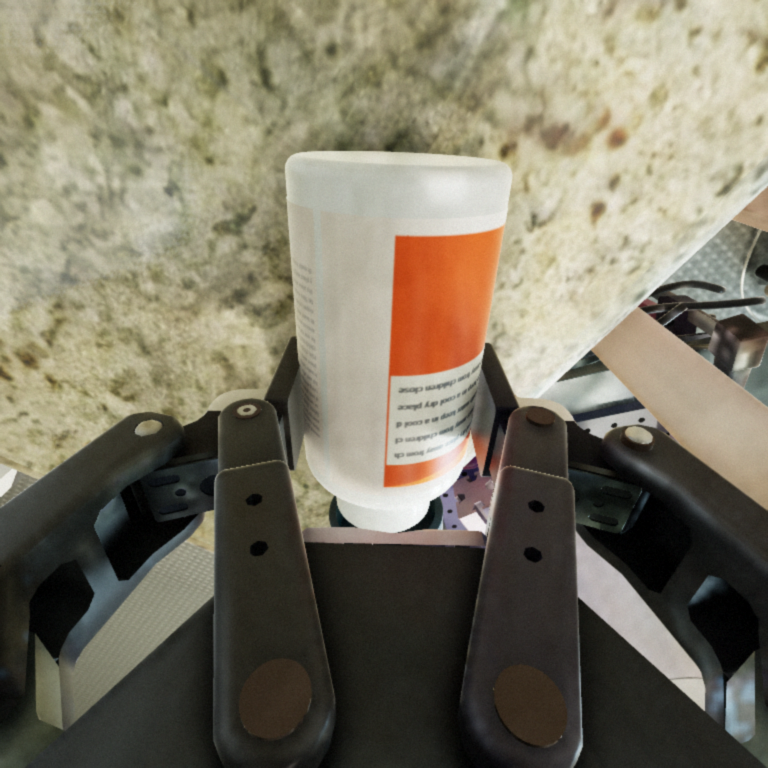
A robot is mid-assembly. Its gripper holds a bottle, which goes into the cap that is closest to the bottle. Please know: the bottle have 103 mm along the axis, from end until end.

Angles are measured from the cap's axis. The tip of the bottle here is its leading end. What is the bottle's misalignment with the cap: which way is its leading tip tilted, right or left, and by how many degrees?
Left, 5 degrees
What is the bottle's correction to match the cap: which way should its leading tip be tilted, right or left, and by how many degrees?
Right, 5 degrees
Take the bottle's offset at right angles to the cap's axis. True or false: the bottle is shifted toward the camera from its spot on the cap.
True
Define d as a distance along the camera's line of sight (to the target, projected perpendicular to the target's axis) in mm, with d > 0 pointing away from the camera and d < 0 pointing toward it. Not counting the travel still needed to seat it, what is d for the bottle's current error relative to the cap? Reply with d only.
-0.9
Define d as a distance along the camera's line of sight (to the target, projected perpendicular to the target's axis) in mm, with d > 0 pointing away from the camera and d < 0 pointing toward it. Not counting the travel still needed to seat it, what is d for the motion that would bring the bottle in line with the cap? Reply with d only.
0.9
